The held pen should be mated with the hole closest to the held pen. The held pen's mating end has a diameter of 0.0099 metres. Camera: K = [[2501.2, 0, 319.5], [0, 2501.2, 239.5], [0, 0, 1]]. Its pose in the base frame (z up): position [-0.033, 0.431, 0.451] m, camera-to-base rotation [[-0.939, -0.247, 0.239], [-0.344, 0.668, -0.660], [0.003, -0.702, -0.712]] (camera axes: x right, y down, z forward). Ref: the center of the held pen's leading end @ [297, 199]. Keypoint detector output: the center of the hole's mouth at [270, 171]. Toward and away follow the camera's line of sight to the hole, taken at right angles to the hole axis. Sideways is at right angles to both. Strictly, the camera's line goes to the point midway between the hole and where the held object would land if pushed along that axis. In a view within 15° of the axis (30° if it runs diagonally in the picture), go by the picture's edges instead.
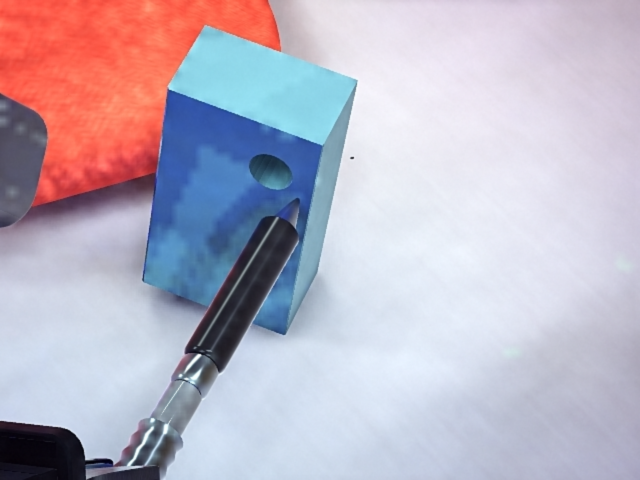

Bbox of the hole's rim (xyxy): [248, 154, 292, 189]
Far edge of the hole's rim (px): [263, 185]
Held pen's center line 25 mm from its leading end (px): [253, 276]
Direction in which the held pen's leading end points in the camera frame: [0.40, -0.70, 0.60]
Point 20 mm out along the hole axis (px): [238, 230]
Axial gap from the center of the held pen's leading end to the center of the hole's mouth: 0.8 mm
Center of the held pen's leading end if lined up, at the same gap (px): [269, 174]
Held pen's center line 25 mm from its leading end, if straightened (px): [258, 273]
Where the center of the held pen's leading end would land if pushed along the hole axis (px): [299, 197]
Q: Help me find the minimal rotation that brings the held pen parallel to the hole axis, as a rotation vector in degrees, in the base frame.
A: [4, 0, 3]
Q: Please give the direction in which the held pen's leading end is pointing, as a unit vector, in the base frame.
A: [-0.06, -1.00, 0.07]
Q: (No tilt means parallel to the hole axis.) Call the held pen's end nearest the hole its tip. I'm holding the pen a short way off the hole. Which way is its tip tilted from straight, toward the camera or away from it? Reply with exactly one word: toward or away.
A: toward
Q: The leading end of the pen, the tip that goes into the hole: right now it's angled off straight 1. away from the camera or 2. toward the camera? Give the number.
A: 2
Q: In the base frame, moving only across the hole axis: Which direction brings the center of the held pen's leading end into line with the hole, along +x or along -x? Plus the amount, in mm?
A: 6.9 mm +x
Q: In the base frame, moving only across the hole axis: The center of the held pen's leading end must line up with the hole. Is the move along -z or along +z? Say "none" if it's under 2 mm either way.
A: +z
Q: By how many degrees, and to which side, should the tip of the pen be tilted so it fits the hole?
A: 2° to the left
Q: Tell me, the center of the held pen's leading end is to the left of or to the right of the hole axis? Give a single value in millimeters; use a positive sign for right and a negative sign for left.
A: 8.5
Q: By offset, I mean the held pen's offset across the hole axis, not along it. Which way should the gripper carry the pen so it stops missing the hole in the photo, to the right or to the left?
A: It should carry it to the left.
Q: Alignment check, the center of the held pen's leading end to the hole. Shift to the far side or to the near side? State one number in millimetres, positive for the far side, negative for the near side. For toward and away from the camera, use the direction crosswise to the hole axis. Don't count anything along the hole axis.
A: -3.0
